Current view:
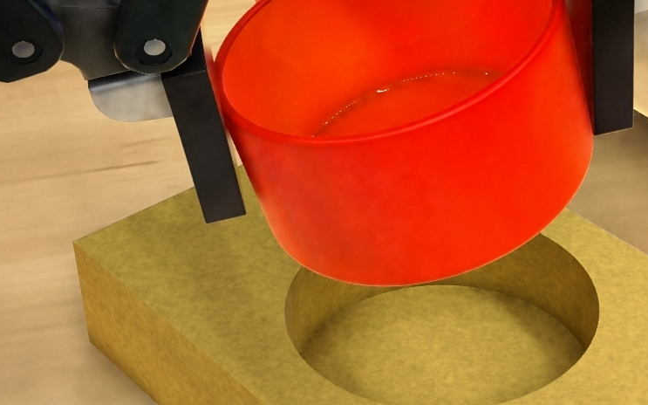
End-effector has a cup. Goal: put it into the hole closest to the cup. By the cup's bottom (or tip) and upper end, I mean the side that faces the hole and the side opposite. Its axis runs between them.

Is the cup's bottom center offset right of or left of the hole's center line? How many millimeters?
2 mm left
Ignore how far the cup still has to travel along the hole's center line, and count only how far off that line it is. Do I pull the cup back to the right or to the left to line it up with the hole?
right
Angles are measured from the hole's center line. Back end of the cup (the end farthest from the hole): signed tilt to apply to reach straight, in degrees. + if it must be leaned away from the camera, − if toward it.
5°
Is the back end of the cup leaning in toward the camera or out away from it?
toward
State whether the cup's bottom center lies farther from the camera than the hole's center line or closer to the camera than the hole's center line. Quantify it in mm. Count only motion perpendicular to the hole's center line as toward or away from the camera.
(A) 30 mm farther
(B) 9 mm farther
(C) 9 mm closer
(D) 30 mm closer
C
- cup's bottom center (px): (431, 176)
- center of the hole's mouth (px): (441, 302)
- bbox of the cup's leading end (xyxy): [276, 78, 592, 292]
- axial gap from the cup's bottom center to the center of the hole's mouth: 36 mm
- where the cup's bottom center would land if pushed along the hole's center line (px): (433, 330)
